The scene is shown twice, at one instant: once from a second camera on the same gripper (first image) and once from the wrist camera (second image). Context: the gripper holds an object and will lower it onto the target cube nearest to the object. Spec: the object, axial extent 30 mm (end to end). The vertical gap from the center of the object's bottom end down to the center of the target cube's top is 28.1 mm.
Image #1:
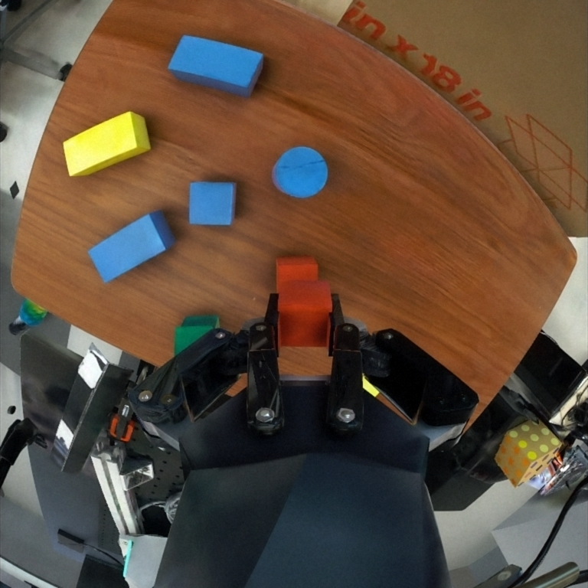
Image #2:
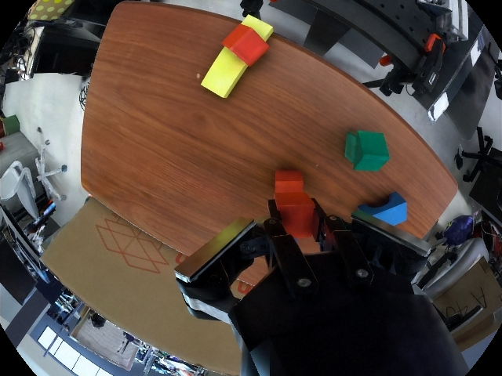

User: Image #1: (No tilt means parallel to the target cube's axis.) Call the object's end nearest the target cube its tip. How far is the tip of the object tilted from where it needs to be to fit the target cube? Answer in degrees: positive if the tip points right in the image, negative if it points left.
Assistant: +10°
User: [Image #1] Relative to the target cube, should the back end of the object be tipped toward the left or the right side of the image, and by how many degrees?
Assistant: Toward the right side, 10 degrees
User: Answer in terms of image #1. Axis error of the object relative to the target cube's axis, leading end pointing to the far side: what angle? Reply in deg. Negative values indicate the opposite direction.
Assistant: -6
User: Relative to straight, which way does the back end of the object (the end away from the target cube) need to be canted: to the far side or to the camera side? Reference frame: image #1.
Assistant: Camera side
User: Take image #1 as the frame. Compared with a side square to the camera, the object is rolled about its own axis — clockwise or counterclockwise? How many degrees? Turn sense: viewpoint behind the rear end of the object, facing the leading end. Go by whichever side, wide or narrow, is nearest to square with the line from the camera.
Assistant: Clockwise, 2°
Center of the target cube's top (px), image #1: (298, 284)
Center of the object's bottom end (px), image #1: (304, 300)
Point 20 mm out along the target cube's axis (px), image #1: (302, 294)
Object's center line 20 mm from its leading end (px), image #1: (304, 317)
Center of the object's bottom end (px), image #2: (289, 207)
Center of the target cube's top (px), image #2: (288, 193)
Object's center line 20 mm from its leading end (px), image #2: (293, 216)
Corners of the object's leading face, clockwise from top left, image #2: (273, 192), (305, 191), (303, 220), (273, 221)
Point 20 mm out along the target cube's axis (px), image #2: (289, 203)
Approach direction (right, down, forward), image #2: [0.14, -0.43, 0.89]
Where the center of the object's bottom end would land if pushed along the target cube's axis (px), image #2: (288, 193)
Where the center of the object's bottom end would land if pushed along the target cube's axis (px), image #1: (298, 285)
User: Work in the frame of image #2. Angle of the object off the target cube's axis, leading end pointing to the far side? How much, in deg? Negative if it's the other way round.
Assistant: 8
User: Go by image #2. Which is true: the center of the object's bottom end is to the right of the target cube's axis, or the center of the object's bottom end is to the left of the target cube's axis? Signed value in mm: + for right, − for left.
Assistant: -0.2
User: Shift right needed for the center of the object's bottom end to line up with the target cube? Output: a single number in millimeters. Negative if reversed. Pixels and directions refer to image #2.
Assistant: 0.2
